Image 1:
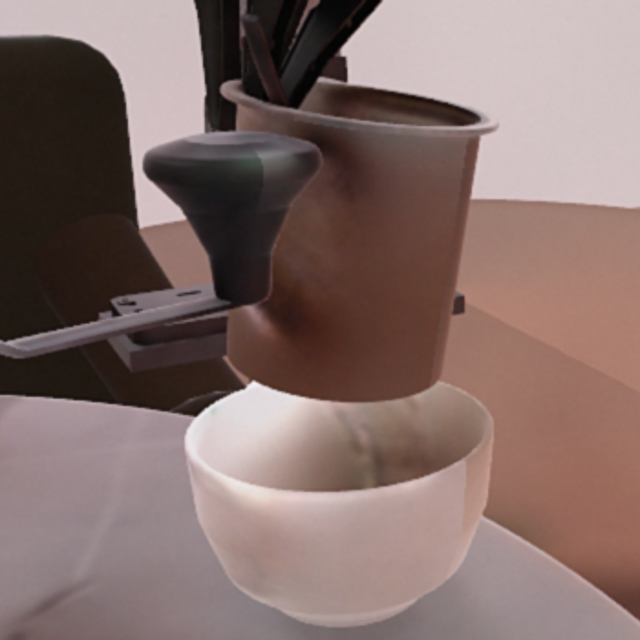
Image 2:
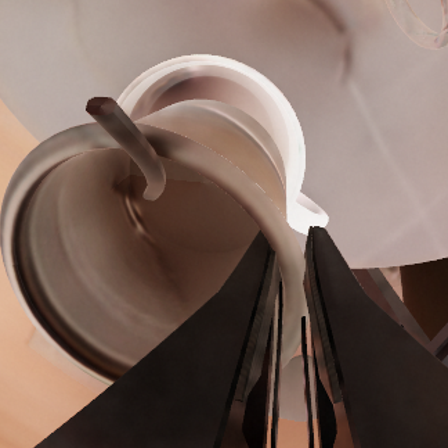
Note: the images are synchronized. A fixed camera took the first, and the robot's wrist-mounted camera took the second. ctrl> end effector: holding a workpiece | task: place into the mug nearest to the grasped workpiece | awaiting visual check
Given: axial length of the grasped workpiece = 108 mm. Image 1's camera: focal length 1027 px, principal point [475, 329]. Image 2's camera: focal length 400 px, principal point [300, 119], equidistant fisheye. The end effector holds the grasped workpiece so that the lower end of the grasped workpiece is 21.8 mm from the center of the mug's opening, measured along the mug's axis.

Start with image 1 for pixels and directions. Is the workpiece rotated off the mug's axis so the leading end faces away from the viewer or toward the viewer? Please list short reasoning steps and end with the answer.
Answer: If it were straight, the workpiece would be seen about 70° from end-on
It's seen about 68° from end-on
Its back end leans 70 - 68 = 2° toward the viewer, so its leading end points away from the viewer
=> away

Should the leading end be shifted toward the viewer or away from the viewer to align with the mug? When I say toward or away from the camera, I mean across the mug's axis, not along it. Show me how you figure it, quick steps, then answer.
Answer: Image 1: leading end at [336, 358], mug at [341, 424]
Image 2: leading end at [204, 181], mug at [201, 161]
Let g be the gap along the axis, d the offset away from image 1's camera, and s the offset to the right in image 1
s ≈ -0.8 mm
In image 1 it looks 21.7 mm out along the axis: 0.92 g + 0.4 d = 21.7
In image 2 it looks 3.8 mm across the axis (right is positive): 0.79 d - 0.62 s = 3.8
Solving: g = 21.8 mm, d = 4.2 mm
=> toward

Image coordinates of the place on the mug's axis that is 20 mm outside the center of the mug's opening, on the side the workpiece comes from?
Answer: [339, 367]

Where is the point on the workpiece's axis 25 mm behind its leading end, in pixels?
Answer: [343, 287]

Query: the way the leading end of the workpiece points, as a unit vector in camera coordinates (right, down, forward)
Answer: [-0.14, 0.93, 0.33]

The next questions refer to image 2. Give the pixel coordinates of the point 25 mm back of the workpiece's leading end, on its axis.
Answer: [190, 203]

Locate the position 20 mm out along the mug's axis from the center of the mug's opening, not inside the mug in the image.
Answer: [197, 173]

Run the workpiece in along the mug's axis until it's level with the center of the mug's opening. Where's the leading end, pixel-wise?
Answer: [207, 167]

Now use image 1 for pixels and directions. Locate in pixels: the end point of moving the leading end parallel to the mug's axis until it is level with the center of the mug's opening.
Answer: [339, 419]
